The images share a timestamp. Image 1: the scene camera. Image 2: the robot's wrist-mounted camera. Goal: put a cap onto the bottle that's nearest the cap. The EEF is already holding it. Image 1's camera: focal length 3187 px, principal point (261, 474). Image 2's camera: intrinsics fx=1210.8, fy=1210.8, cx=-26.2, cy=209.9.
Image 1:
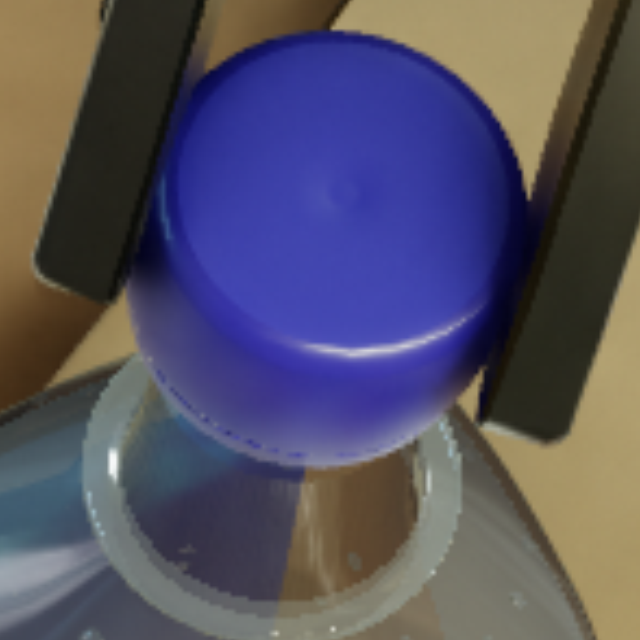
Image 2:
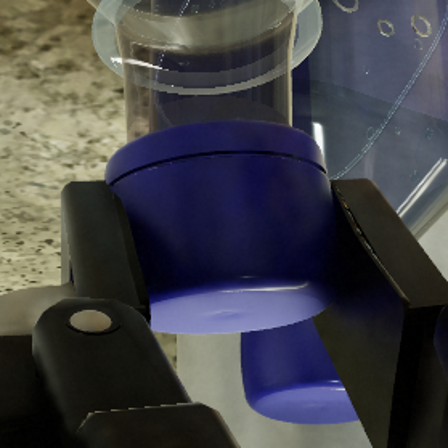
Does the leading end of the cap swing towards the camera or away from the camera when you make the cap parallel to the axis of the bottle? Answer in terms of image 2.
Away

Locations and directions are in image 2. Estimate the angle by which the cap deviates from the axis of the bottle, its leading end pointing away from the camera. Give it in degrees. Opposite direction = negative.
-10

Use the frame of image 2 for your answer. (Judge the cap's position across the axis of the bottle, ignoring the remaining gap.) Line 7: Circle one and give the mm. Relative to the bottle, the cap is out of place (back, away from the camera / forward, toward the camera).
Forward, toward the camera, 2.7 mm

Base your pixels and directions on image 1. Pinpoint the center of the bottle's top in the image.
(293, 360)

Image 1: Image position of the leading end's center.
(304, 303)

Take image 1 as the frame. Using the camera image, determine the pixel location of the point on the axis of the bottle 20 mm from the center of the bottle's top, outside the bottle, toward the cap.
(317, 223)

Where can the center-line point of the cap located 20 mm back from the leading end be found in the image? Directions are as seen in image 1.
(340, 202)

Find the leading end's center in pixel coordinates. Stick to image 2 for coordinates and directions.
(210, 158)

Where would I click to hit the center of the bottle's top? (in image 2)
(208, 140)

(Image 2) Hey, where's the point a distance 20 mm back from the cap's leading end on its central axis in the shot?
(223, 300)

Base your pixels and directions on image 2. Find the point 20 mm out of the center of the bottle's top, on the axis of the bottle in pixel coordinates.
(211, 269)

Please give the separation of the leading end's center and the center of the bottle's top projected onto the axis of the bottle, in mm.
4.5 mm

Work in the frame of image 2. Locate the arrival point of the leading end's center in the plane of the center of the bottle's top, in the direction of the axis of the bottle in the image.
(210, 130)

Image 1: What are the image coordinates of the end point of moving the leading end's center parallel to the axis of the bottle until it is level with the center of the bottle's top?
(299, 332)

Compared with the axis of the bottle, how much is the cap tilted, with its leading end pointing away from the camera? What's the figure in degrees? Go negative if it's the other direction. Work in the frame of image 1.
10

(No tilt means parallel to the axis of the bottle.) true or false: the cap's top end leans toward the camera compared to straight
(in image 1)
true

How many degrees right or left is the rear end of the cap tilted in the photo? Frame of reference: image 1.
4° right.

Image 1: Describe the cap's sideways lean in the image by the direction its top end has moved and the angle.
Right, 4°
